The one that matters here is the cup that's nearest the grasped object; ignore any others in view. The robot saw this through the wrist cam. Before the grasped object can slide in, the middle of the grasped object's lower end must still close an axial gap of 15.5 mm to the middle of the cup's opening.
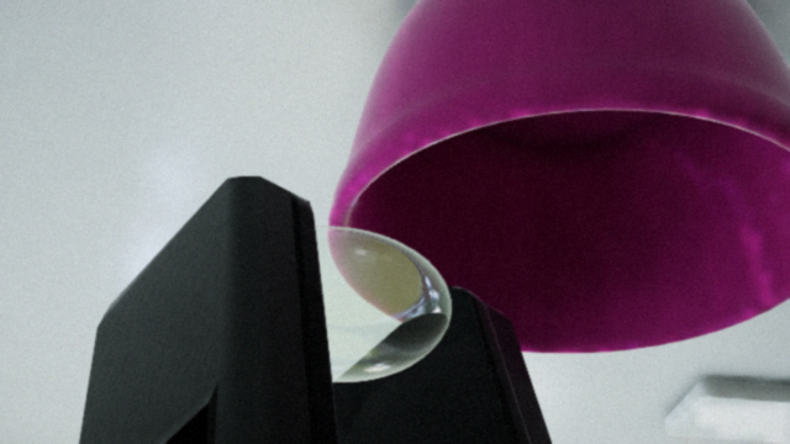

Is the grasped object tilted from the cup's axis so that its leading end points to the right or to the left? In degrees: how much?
left, 1°

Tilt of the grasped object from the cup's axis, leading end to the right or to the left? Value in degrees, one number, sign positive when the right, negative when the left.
-1

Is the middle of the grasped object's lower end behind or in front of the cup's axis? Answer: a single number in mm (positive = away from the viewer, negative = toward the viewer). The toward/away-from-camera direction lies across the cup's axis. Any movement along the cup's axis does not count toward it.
-24.1

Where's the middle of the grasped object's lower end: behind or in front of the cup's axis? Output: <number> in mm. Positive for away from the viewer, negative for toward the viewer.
-24.1

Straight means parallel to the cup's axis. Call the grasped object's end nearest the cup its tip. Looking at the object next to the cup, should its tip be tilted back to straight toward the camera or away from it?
Its tip should be tilted back toward the camera.
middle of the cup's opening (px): (576, 258)
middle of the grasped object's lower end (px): (337, 280)
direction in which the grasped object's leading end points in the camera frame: [0.04, -0.79, 0.61]
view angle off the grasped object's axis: 57°
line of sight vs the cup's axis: 61°
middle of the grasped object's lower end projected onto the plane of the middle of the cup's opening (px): (351, 134)
